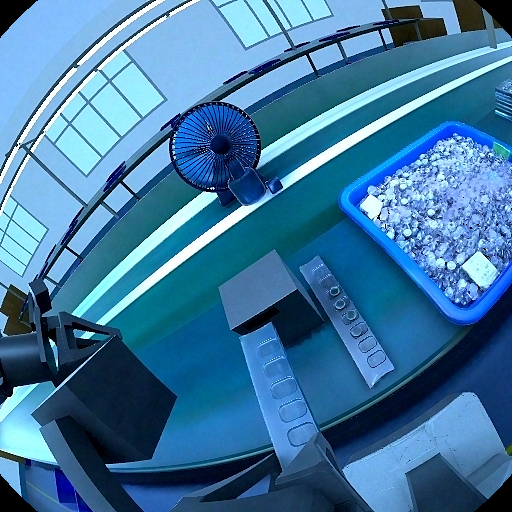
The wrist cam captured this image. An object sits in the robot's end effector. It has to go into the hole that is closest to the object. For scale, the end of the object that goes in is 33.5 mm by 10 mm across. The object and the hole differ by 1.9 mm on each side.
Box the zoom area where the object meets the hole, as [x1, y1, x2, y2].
[170, 270, 380, 480]
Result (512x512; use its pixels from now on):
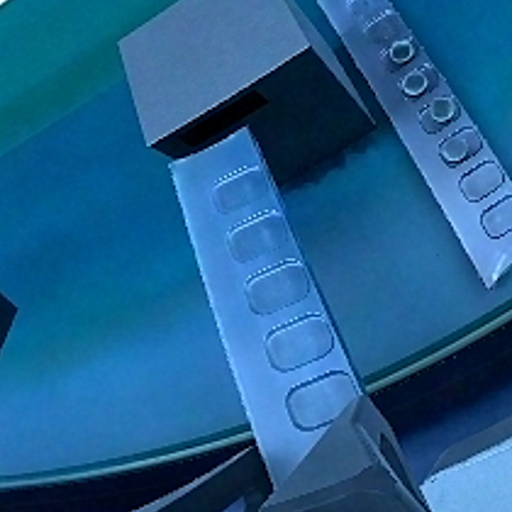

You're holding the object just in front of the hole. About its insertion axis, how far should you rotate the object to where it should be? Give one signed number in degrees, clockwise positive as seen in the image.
-10°

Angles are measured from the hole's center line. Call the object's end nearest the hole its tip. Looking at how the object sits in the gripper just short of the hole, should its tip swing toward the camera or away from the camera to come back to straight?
Its tip should swing 8° toward the camera.

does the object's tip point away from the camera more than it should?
yes

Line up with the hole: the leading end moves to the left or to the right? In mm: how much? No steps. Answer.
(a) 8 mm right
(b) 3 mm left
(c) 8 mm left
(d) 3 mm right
a

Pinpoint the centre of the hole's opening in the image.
(222, 120)

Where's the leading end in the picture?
(212, 150)

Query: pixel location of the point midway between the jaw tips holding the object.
(316, 438)

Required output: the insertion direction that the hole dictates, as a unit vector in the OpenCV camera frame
[-0.30, -0.63, 0.72]

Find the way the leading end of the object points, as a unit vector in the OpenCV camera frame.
[-0.26, -0.53, 0.80]

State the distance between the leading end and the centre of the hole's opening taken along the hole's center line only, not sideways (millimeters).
11 mm

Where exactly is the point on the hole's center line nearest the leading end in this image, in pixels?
(231, 142)

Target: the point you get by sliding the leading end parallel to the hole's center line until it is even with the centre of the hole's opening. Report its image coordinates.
(203, 127)
